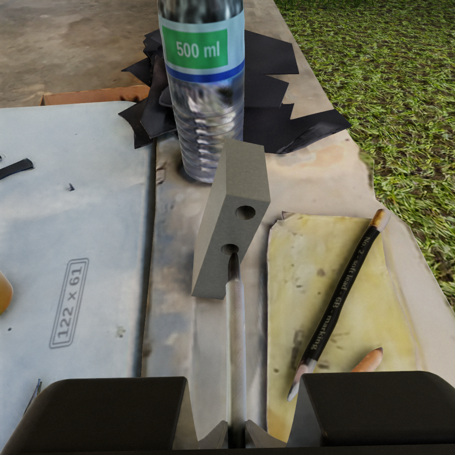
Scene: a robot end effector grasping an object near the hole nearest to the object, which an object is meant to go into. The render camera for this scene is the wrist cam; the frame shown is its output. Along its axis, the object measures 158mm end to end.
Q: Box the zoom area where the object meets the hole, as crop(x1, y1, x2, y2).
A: crop(200, 220, 300, 320)
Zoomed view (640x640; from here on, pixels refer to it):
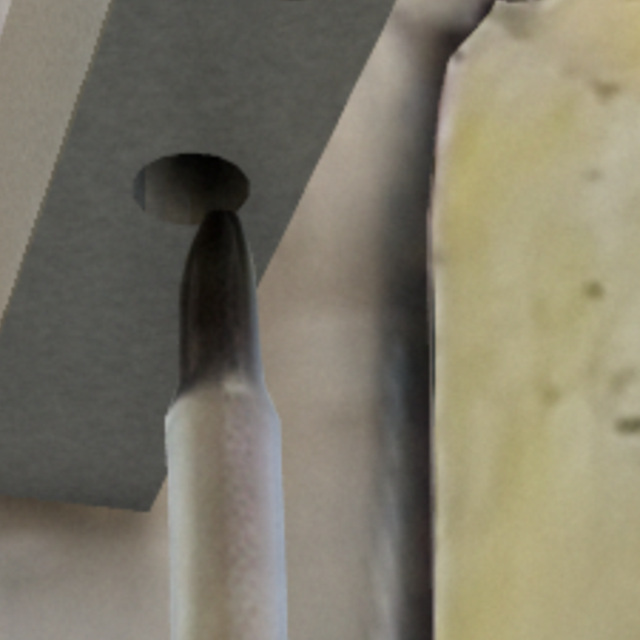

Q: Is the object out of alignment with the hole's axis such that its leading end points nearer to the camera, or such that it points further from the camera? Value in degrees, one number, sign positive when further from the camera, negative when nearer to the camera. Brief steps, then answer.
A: Leading end at (221, 218)
30 mm back along its center line: (222, 490)
If it were straight, that would be at (229, 501)
The difference has a component of 11.0 px nearer to the camera
At about 5.95 px/mm, that's 11.0 / 5.95 = 1.8 mm
Its tail end leans asin(1.8 / 30) = 3° that way, so its leading end points further from the camera
So: 3

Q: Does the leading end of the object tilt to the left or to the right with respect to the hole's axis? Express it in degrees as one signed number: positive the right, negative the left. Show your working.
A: Leading end at (221, 218)
30 mm back along its center line: (222, 490)
If it were straight, that would be at (229, 501)
The difference has a component of 6.6 px to the left
At about 11.78 px/mm, that's 6.6 / 11.78 = 0.6 mm
Its tail end leans asin(0.6 / 30) = 1° that way, so its leading end points to the right
So: 1

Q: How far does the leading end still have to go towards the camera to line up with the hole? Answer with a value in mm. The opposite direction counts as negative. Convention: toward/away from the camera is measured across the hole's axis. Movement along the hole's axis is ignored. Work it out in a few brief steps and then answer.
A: Leading end at (221, 218), hole at (190, 190)
Gap along the axis ≈ 1.7 mm
Pushed straight in, it lands at (221, 203)
Its miss has a component of 13.9 px further from the camera
Scale that way ≈ 6.44 px/mm
Offset = 13.9 / 6.44 = 2.2 mm
So: 2.2

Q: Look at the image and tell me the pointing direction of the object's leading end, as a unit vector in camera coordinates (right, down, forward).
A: [0.01, -0.71, 0.70]

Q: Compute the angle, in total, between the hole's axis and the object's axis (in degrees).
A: 4°
